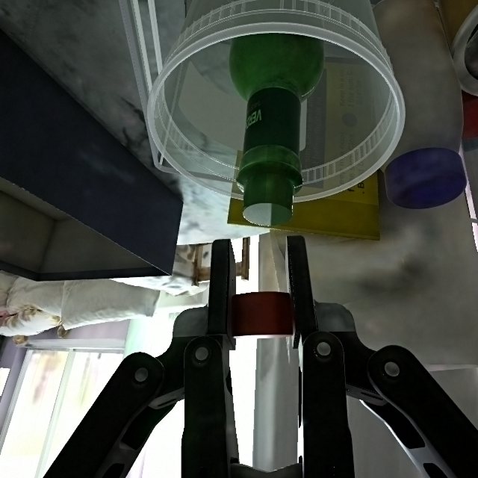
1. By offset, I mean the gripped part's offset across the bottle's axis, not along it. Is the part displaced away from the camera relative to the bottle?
Yes
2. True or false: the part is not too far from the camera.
False
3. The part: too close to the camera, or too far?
Too far
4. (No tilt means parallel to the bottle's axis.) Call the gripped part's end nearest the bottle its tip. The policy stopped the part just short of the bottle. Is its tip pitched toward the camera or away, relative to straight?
Its tip is pitched toward the camera.
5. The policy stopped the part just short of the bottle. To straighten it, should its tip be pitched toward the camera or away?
Its tip should be pitched away from the camera.
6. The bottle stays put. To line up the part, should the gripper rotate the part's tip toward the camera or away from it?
Rotate the tip 5° away from the camera.
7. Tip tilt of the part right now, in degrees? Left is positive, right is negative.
+7°
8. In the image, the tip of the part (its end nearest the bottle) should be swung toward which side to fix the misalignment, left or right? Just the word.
right
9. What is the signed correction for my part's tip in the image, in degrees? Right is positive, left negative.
7°
